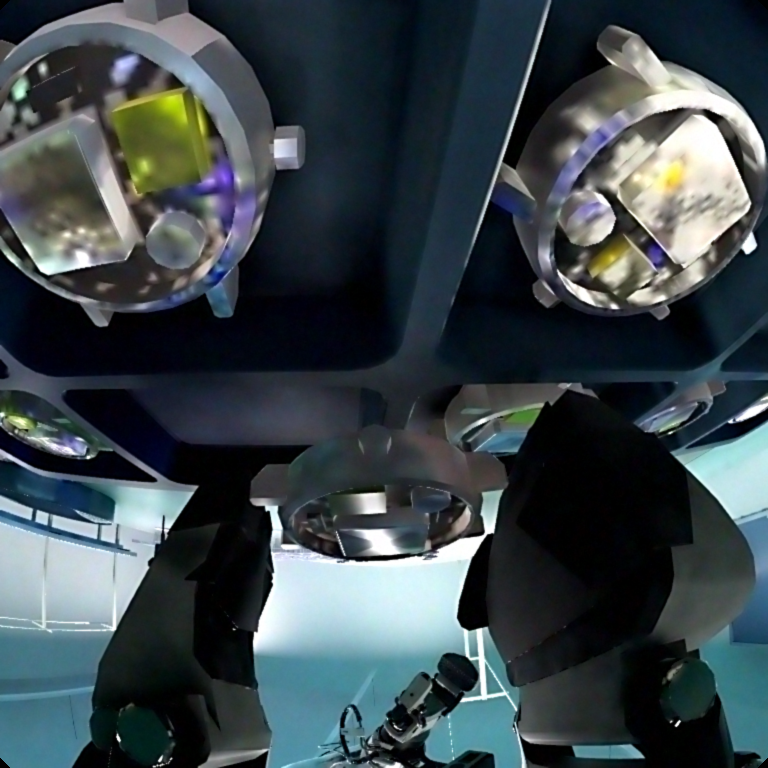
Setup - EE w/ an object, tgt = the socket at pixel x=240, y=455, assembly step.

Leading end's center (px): [378, 484]
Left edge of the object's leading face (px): [284, 477]
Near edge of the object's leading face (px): [400, 424]
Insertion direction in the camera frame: [-0.07, -0.87, 0.48]
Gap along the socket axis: 9.4 mm
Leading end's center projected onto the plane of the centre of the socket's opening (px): [376, 438]
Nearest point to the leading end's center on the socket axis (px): [237, 495]
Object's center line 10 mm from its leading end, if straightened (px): [382, 535]

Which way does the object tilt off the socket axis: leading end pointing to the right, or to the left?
Right

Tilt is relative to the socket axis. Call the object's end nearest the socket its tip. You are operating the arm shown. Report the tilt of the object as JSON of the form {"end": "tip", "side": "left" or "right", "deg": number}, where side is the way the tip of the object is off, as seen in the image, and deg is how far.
{"end": "tip", "side": "right", "deg": 4}

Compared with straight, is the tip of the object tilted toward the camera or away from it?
The tip is tilted 17° away from the camera.

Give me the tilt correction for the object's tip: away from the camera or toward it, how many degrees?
Toward the camera, 17°

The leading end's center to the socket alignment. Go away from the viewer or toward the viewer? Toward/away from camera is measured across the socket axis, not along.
Away

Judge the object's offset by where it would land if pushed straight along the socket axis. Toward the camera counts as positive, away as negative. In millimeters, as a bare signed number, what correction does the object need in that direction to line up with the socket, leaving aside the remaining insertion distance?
-13.2
